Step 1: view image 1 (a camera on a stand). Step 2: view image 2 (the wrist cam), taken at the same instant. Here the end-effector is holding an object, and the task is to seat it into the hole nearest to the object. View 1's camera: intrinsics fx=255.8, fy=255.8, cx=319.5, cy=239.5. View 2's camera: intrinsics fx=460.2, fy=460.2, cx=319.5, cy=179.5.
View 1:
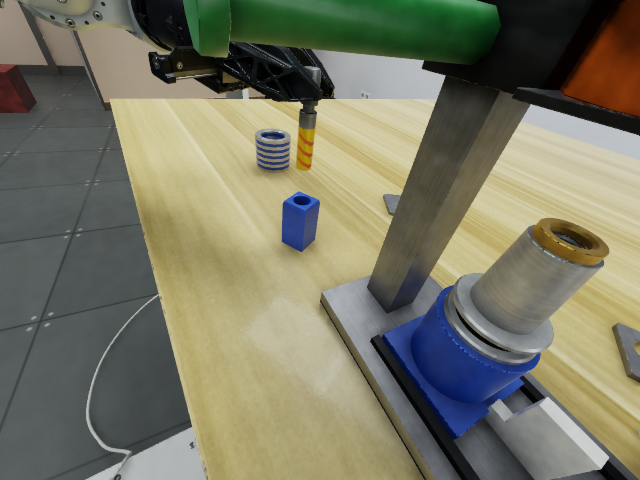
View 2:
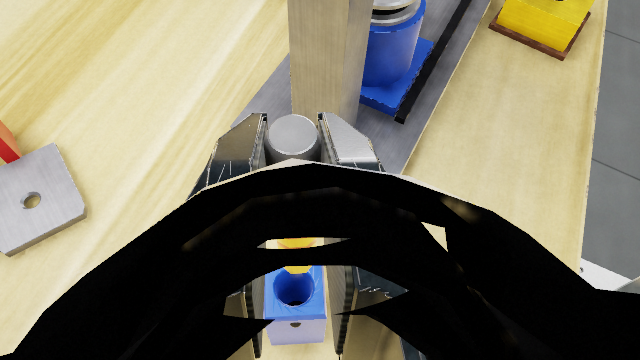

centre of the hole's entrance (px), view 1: (301, 200)
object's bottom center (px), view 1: (303, 167)
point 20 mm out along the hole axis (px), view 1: (303, 179)
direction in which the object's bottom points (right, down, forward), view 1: [-0.13, 0.74, 0.66]
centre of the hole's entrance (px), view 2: (293, 286)
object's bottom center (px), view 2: (297, 256)
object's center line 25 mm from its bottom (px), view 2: (295, 222)
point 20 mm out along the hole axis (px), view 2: (292, 268)
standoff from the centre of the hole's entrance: 31.1 mm
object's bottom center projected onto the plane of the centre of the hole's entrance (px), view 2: (298, 286)
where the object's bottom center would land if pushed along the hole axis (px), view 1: (300, 201)

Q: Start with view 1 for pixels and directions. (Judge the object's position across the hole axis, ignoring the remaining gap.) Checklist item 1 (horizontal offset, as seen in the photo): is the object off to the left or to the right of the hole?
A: Left

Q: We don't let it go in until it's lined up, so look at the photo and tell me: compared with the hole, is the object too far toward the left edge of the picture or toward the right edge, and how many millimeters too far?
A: Toward the left edge, 1.0 mm

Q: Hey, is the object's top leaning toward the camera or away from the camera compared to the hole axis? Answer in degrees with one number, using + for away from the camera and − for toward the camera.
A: -1

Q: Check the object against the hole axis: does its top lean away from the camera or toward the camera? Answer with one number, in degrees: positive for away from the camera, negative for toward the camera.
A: -1

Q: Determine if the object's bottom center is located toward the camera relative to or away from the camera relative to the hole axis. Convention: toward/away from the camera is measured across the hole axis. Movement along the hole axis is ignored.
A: toward

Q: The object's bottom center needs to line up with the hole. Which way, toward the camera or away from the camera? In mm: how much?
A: 1.6 mm away
